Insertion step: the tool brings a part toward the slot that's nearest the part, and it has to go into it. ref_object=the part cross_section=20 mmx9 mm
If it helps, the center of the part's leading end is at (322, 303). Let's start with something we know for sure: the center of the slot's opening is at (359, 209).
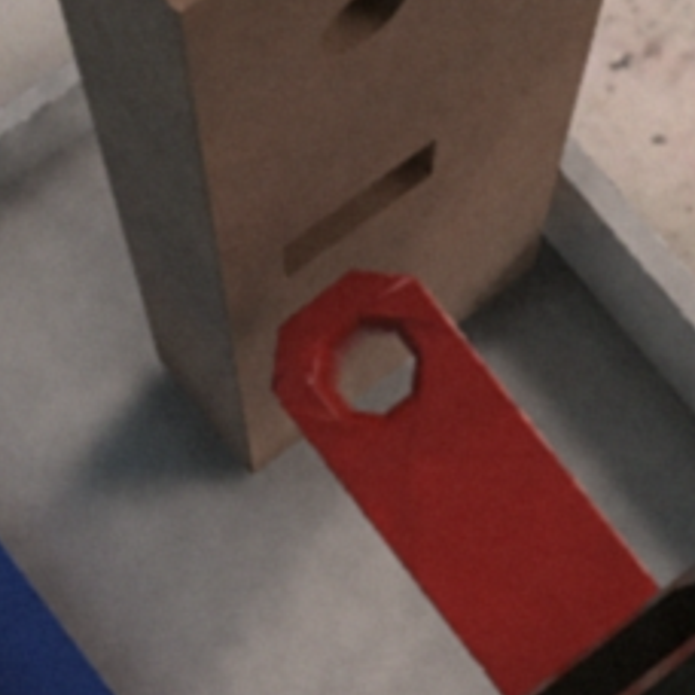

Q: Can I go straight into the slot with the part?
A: No. Turn the part 15.0° clockwise, as seen from its rear end. Move the part 9.9 mm to the right and 5.0 mm away from the viewer. Then slide it straight in.

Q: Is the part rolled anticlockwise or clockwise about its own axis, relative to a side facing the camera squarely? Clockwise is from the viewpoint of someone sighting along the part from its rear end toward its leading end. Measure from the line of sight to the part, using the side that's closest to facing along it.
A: Anticlockwise
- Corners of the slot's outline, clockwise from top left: (282, 247), (436, 138), (432, 174), (284, 279)
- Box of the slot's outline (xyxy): [282, 138, 436, 279]
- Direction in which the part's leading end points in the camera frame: [-0.61, -0.78, 0.16]
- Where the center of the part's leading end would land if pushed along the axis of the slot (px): (283, 255)
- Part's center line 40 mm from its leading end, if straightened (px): (550, 584)
